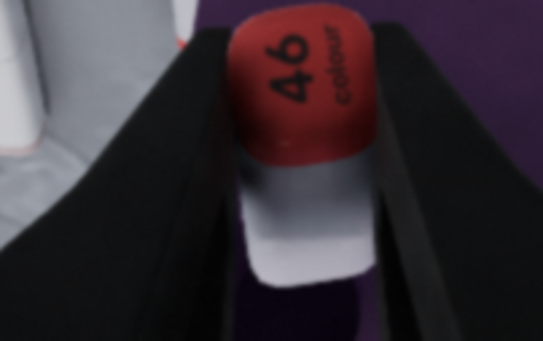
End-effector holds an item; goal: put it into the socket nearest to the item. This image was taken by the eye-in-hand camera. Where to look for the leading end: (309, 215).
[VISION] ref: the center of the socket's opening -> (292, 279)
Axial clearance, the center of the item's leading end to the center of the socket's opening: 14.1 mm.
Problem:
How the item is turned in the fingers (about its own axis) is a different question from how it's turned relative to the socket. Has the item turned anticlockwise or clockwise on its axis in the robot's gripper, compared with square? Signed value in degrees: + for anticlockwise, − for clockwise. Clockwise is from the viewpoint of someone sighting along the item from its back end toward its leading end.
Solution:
7

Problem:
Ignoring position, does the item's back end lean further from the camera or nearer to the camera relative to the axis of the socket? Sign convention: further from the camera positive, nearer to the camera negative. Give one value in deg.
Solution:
-1

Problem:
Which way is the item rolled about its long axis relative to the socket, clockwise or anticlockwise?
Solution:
anticlockwise

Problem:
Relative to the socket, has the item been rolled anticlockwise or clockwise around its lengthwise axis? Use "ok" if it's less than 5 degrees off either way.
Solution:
anticlockwise

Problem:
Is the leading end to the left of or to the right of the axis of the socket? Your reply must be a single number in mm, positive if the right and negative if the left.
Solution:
2.1

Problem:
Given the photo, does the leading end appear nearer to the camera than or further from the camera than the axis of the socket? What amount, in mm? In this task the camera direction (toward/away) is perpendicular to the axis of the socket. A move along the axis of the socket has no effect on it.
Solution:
2.5 mm further
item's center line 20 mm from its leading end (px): (306, 145)
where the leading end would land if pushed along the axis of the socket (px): (310, 256)
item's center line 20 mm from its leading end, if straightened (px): (309, 143)
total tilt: 1 degree
